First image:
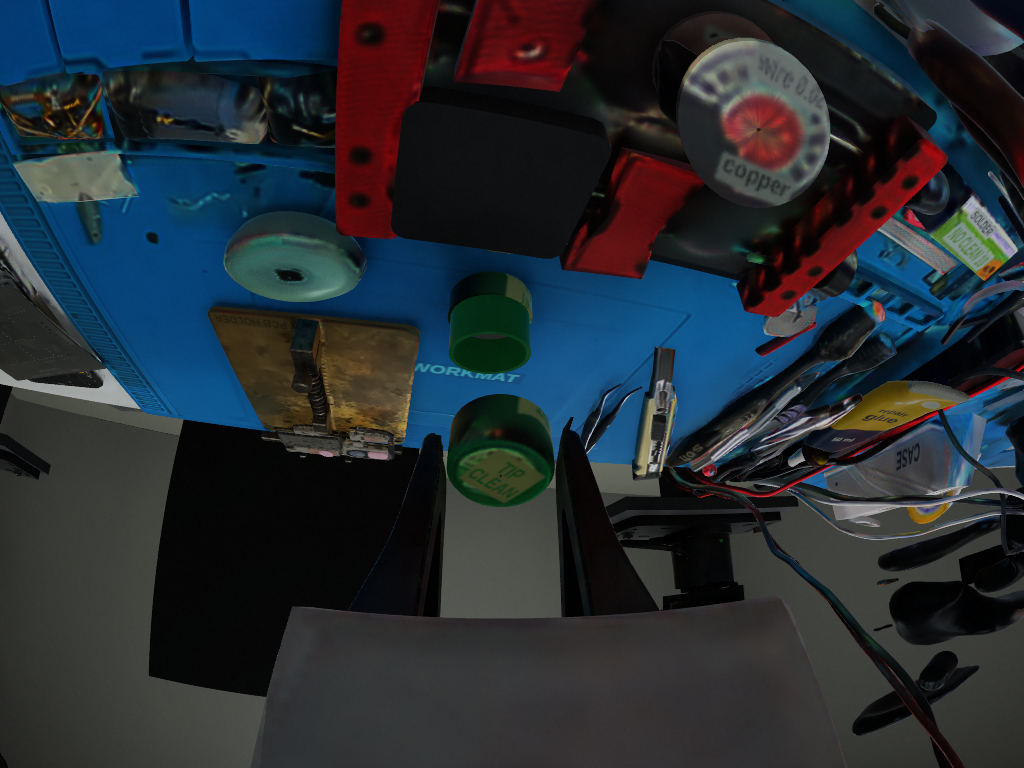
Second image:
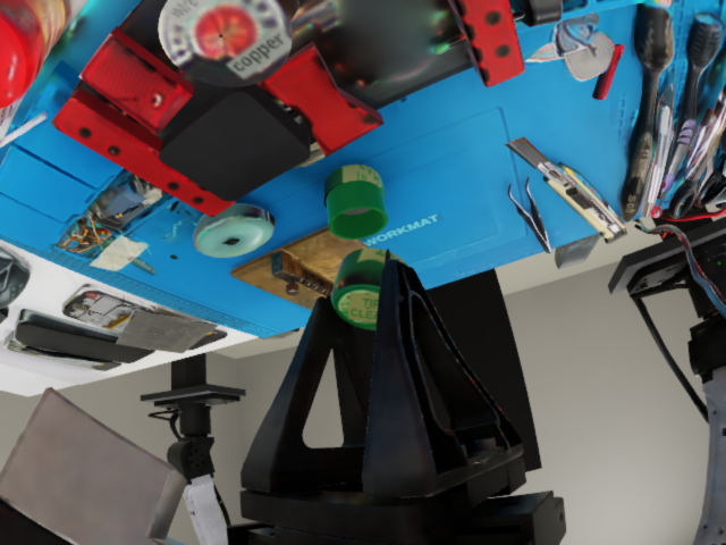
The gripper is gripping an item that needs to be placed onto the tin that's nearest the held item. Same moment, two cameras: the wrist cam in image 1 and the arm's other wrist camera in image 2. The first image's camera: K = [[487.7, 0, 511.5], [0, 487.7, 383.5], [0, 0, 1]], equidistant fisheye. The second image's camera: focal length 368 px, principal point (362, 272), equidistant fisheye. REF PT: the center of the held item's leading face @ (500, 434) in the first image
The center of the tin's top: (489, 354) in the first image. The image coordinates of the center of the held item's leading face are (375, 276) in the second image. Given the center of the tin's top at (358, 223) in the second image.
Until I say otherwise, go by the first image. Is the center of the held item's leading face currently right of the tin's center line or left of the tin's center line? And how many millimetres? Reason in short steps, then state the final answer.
Leading end at (500, 434), tin at (489, 354)
Gap along the axis ≈ 26.6 mm
Pushed straight on, it lands at (500, 356)
Its miss has a component of 10.3 px right
Scale that way ≈ 3.13 px/mm
Offset = 10.3 / 3.13 = 3.3 mm
=> 3.3 mm right
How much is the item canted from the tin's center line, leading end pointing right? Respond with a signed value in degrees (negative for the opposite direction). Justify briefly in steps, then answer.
Leading end at (500, 434)
10 mm back along its center line: (500, 457)
If it were straight, that would be at (500, 466)
The difference has a component of 0.4 px left
At about 3.52 px/mm, that's 0.4 / 3.52 = 0.1 mm
Its rear end leans asin(0.1 / 10) = 1° that way, so its leading end points right
=> +1
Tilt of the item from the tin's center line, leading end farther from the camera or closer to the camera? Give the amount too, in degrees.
27° farther
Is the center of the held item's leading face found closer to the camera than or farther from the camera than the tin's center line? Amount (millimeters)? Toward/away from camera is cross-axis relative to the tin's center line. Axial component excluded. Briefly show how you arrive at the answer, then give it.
The first image: leading end at (500, 434), tin at (489, 354)
The second image: leading end at (375, 276), tin at (358, 223)
Let g be the gap along the axis, d the offset away from the first image's camera, and s the offset to the right in the first image
s ≈ 3.3 mm
In the first image it looks 23.6 mm out along the axis: 0.86 g + 0.52 d - 0.01 s = 23.6
In the second image it looks 3.5 mm across the axis (right is positive): 0.6 d + 0.8 s = 3.5
Solving: g = 26.6 mm, d = 1.4 mm
=> 1.4 mm farther
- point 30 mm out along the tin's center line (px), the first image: (489, 443)
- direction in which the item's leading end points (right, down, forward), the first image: [-0.02, -0.58, 0.81]
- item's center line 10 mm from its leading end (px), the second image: (371, 294)
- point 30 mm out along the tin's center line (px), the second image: (368, 286)
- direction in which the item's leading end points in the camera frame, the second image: [0.18, -0.69, 0.70]
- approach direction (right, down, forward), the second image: [-0.14, -0.89, 0.43]
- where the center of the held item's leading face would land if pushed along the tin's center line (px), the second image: (366, 221)
